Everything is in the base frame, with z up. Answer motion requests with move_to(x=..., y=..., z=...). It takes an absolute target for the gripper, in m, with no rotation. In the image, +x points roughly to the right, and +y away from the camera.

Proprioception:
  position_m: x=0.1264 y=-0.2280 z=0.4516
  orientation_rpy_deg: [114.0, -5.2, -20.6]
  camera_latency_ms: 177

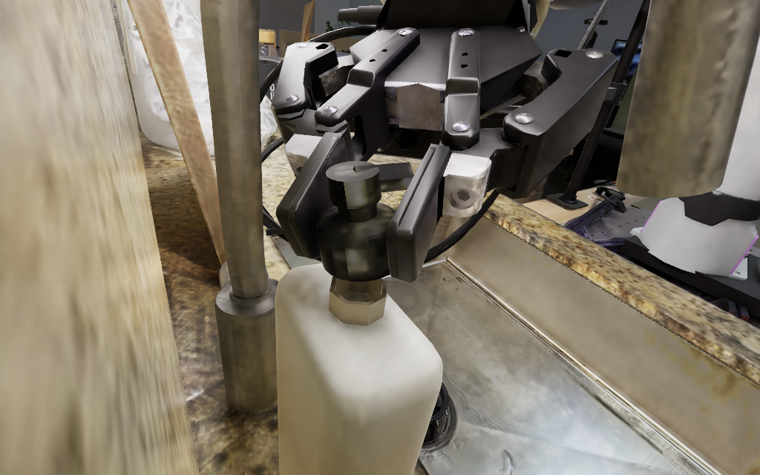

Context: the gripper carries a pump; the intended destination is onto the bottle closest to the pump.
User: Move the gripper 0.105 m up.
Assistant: move_to(x=0.1264, y=-0.2280, z=0.5566)
